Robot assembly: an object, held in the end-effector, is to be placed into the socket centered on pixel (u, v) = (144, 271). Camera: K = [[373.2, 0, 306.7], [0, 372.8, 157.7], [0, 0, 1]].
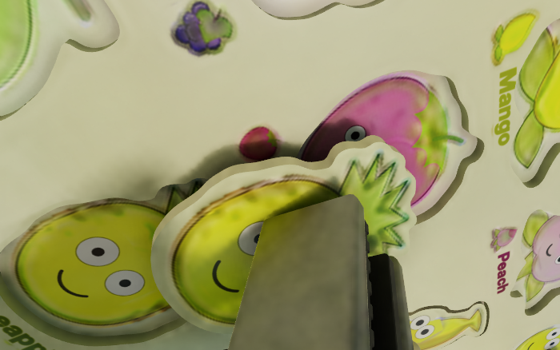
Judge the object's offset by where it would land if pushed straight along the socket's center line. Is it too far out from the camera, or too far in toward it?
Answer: Too far in toward the camera, 16 mm.
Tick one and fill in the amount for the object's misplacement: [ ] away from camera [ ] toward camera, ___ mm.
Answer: Toward camera, 16 mm
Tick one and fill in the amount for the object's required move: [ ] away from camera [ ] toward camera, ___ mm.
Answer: Away from camera, 16 mm
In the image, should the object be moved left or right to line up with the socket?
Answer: Left
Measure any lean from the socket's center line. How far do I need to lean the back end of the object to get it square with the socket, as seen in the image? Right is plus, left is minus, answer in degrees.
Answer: -2°
